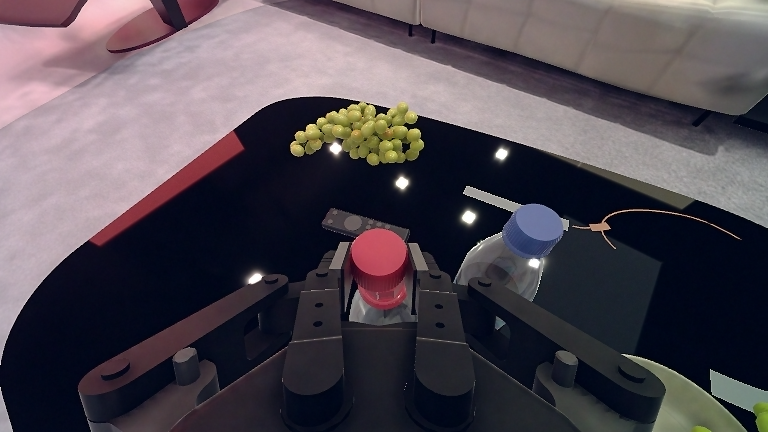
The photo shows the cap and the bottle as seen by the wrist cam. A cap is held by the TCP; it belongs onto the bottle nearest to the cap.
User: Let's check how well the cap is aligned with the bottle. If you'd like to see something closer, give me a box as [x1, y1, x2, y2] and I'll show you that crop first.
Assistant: [320, 230, 420, 330]
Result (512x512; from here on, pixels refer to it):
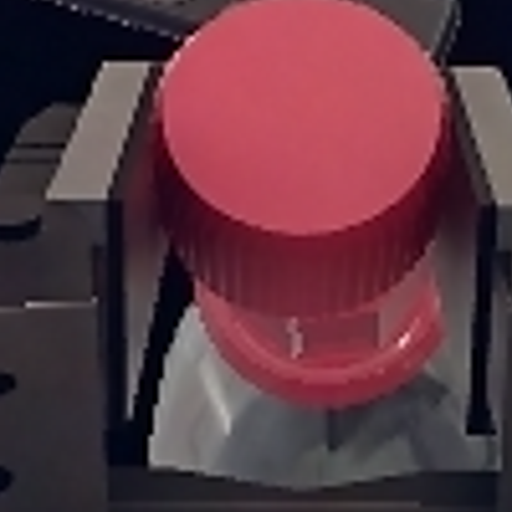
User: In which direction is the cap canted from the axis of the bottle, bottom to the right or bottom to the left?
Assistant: Left
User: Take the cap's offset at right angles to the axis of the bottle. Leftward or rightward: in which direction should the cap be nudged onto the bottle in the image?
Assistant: Rightward
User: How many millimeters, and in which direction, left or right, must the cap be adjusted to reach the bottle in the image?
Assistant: 1.7 mm, right
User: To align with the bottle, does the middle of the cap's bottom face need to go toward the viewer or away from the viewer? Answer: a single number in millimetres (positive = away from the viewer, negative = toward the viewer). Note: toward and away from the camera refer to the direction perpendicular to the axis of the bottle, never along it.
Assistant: -1.0
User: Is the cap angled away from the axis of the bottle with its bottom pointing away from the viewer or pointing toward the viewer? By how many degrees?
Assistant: 3.0° toward
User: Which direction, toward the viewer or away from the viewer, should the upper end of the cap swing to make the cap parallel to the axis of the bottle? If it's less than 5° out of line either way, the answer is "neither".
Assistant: neither
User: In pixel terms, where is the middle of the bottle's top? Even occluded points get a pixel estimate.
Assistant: [320, 214]
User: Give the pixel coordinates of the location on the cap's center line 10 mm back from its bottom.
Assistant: [301, 136]
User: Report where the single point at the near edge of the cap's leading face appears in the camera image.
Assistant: [319, 319]
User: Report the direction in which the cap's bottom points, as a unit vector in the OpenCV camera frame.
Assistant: [-0.02, 0.61, 0.79]
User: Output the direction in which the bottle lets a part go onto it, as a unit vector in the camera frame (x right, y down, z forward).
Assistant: [0.05, 0.56, 0.83]
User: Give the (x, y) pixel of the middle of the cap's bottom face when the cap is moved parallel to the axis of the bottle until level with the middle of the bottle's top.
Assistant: [303, 208]
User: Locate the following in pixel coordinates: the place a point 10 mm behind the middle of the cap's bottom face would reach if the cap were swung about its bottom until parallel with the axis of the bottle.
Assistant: [294, 142]
